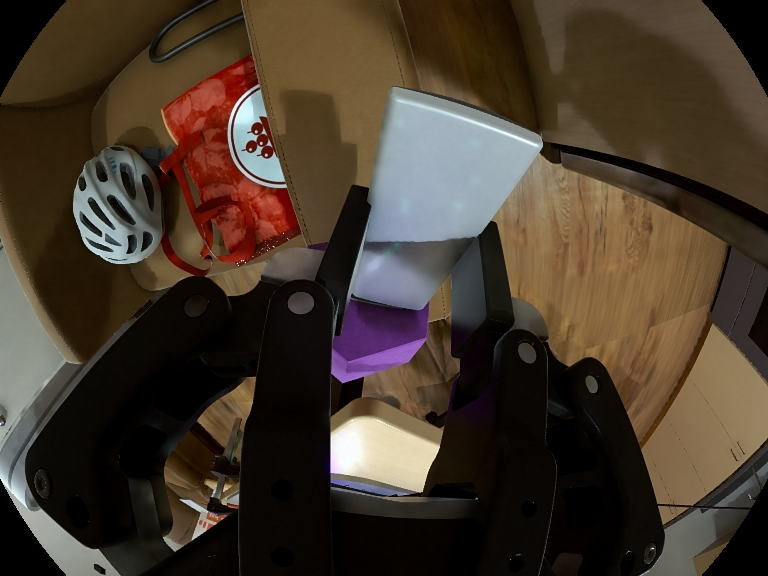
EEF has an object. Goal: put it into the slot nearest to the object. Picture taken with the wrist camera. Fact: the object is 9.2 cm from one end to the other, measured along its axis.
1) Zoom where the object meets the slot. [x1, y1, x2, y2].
[120, 0, 560, 440]
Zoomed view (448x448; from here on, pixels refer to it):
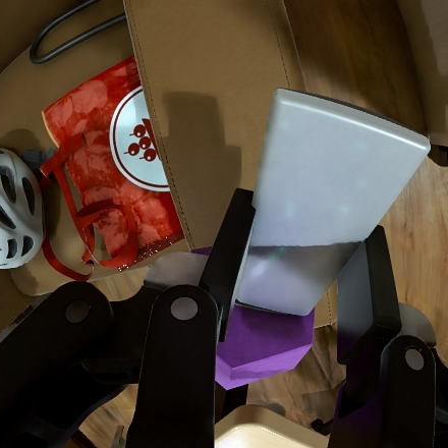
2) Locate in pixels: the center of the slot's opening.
[247, 293]
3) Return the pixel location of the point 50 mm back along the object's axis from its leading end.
[303, 235]
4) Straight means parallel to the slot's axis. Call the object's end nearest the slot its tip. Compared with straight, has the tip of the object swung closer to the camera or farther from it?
farther
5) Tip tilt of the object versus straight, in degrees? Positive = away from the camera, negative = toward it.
+9°
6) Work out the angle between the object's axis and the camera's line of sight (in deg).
25°
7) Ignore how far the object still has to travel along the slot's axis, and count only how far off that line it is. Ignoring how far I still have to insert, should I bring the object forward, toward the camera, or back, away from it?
I should bring it back.
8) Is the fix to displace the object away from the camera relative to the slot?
Yes
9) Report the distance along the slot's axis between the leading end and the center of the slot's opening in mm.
1.1 mm
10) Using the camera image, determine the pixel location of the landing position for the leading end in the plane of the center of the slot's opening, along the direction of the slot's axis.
[272, 304]
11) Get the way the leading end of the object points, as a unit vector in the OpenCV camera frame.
[-0.16, 0.41, 0.90]
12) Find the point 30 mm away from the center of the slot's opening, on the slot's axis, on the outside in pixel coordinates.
[259, 247]
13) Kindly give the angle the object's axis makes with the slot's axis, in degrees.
9°
